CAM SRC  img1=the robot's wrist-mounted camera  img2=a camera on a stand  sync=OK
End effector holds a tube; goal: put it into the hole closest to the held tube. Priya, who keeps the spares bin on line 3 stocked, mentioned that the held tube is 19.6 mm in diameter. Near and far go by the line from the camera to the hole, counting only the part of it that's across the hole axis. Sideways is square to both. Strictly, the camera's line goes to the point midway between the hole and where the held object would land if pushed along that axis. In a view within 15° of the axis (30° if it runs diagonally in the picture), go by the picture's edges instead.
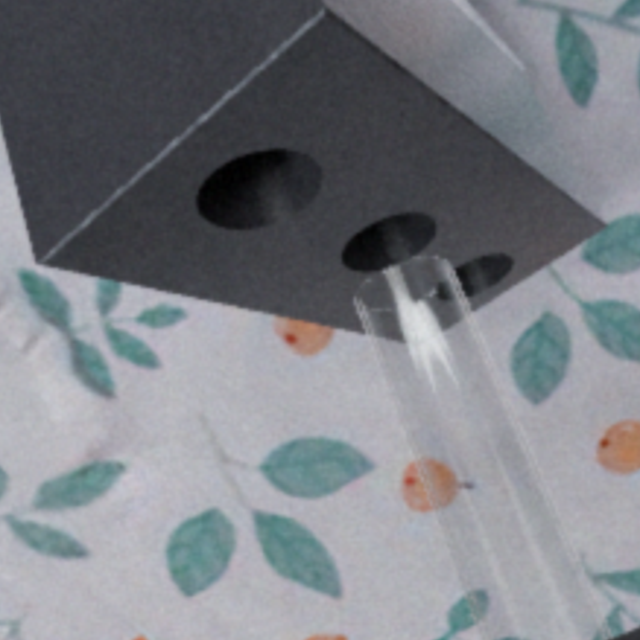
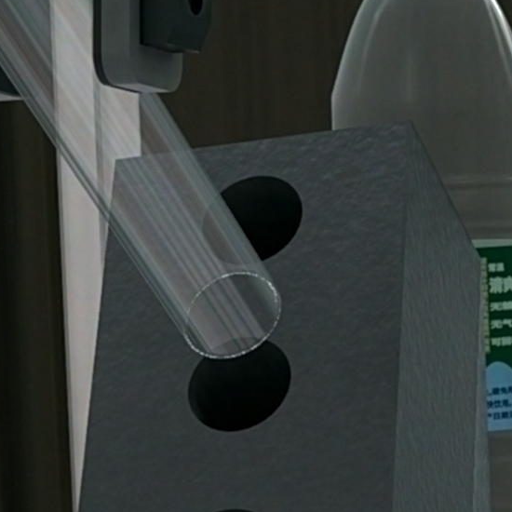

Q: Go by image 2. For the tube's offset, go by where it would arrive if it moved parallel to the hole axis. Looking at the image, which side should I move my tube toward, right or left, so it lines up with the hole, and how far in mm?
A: Left, 5.9 mm
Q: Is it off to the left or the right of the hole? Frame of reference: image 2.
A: right
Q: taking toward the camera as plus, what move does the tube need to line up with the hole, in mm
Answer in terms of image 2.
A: +4.8 mm
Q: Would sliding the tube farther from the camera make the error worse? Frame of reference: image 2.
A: Yes
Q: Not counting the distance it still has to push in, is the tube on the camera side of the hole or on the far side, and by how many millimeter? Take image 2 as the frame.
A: On the far side, 4.8 mm.
